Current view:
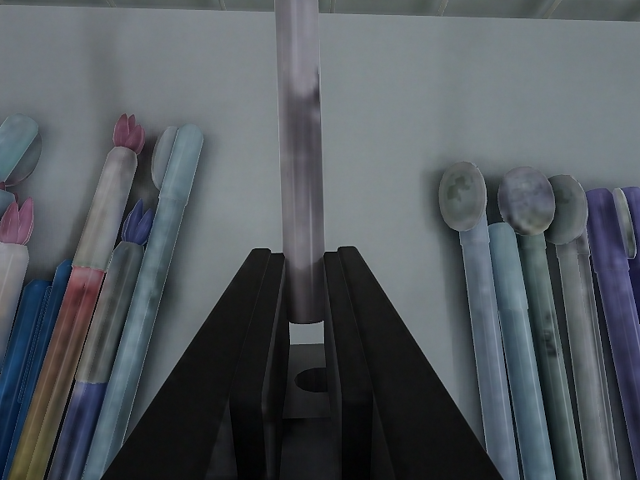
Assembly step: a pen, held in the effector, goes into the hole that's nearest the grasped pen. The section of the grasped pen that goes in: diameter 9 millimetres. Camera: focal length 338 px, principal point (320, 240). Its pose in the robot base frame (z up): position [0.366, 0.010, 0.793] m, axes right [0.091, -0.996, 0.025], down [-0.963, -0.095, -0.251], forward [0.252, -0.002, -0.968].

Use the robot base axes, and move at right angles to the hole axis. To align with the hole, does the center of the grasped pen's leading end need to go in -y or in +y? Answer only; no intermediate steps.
-y
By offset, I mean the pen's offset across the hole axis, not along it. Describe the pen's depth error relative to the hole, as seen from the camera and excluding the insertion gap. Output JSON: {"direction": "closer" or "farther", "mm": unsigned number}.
{"direction": "farther", "mm": 4.7}
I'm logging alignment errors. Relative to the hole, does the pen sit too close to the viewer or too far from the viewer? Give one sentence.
It sits too far from the viewer.
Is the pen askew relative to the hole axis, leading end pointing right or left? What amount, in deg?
0 degrees
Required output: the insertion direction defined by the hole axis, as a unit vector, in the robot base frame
[-0.94, -0.12, -0.31]
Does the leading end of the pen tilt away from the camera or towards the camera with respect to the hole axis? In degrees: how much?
towards, 6 degrees
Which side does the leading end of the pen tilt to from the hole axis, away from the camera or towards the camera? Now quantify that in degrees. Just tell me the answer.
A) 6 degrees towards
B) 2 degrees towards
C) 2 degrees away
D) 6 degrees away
A
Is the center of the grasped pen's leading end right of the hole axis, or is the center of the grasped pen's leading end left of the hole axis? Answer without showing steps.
left
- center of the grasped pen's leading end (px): (306, 320)
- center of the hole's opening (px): (320, 379)
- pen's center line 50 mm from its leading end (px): (298, 83)
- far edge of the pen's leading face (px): (306, 316)
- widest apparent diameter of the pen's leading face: 42 px
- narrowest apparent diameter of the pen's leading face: 8 px
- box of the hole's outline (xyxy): [294, 367, 346, 392]
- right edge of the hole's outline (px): (346, 378)
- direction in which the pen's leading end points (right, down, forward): [0.03, 1.00, -0.04]
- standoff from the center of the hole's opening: 10.3 mm
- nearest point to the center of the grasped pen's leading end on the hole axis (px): (319, 327)
